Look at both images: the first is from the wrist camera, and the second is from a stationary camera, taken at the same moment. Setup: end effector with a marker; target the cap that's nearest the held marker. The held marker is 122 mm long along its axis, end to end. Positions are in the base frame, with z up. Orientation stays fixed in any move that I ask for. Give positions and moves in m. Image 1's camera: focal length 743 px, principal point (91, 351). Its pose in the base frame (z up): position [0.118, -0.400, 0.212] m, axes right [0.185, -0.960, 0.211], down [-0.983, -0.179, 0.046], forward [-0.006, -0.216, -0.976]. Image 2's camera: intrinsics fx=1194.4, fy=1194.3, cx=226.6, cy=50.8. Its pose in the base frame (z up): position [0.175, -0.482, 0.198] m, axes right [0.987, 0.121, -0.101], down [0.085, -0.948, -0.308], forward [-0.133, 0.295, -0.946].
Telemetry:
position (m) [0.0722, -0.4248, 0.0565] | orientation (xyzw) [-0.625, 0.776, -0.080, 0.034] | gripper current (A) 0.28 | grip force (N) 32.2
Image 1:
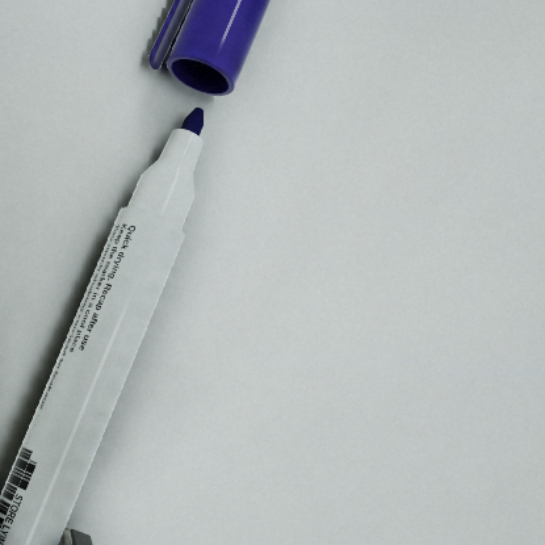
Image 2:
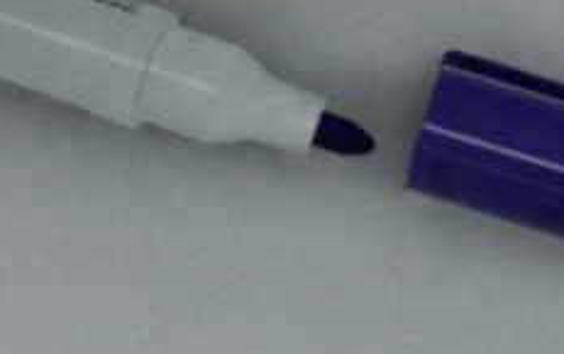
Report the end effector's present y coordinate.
-0.4248 m
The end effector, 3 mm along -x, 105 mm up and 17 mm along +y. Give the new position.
[0.0692, -0.4078, 0.1615]
